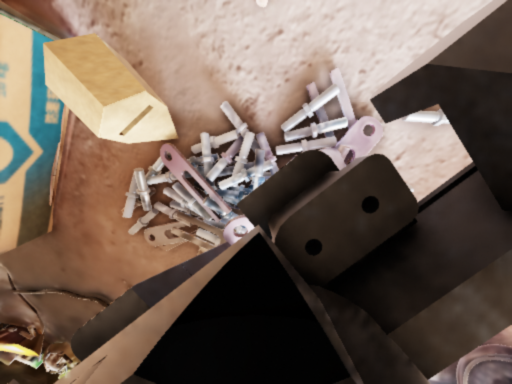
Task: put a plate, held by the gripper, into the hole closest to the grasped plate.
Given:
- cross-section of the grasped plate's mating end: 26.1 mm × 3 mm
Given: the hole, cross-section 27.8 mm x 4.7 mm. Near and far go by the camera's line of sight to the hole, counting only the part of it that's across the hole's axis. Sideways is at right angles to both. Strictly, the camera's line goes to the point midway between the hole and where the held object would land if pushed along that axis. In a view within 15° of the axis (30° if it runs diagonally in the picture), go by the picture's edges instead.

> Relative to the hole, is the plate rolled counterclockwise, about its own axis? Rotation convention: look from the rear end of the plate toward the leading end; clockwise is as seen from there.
yes
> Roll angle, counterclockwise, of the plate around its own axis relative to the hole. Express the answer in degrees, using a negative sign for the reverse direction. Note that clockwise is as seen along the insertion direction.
9
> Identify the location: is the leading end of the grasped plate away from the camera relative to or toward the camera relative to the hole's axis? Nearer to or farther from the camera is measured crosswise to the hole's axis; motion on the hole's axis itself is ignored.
toward
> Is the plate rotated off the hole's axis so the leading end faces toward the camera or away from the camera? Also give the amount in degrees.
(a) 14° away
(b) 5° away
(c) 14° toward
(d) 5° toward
c
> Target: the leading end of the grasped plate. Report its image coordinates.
[230, 220]
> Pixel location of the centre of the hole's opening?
[136, 120]
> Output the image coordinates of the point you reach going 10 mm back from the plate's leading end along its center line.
[240, 230]
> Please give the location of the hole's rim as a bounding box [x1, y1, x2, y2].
[118, 104, 153, 135]
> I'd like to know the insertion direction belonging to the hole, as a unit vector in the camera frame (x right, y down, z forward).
[-0.65, -0.75, -0.14]
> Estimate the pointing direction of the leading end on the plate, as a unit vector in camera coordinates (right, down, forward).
[-0.61, -0.70, -0.38]
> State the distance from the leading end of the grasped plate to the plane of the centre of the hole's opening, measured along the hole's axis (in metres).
0.0884
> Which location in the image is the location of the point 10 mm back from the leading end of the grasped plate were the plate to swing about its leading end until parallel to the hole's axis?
[240, 231]
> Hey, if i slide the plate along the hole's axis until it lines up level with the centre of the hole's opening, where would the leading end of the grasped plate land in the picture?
[126, 108]
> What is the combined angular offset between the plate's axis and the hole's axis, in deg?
14
